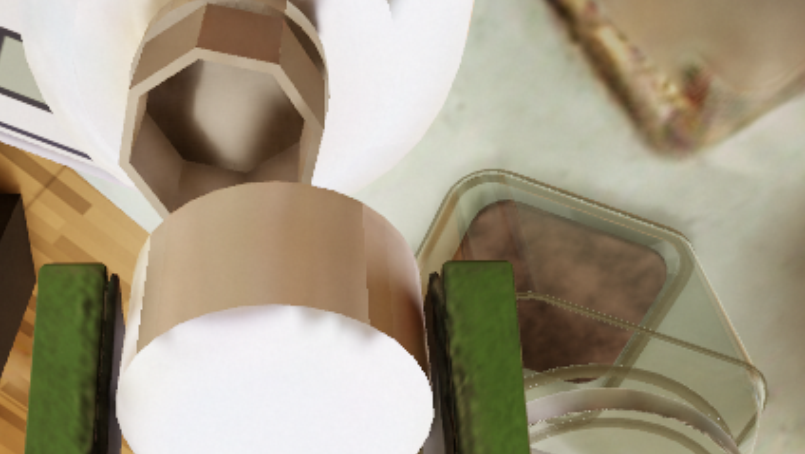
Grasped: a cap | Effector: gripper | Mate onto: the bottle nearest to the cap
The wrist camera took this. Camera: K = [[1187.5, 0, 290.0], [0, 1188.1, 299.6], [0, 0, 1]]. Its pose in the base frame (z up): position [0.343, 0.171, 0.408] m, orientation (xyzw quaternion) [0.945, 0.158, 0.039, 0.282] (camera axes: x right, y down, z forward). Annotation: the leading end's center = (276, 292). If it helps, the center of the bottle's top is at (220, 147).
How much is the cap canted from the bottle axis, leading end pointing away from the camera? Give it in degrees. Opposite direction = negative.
-12

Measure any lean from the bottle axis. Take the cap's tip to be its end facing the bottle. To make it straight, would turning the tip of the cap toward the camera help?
No

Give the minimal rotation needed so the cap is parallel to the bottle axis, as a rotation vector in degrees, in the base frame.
[-11, -5, 0]

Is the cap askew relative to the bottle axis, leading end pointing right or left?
Left

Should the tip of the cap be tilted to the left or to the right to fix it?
The tip should be tilted to the right.

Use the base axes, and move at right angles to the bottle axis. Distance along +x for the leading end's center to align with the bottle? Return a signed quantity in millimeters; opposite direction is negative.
-9.4

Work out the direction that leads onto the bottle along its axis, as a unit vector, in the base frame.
[0.00, 0.00, -1.00]

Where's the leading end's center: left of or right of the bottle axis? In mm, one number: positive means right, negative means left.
8.6

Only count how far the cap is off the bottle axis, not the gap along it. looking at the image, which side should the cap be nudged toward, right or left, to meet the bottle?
left

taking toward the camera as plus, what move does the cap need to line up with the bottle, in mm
+5.0 mm

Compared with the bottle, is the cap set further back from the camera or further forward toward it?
Further back

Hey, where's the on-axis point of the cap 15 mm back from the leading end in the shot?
(275, 391)

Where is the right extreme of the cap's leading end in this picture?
(418, 302)

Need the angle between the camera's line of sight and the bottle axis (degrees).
26

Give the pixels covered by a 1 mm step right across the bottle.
7.7

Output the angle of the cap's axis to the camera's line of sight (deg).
45

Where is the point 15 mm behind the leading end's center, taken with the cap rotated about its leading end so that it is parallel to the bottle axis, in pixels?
(273, 369)

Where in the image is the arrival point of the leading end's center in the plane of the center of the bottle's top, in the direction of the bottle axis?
(281, 187)

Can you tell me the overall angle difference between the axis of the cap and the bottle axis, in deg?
12
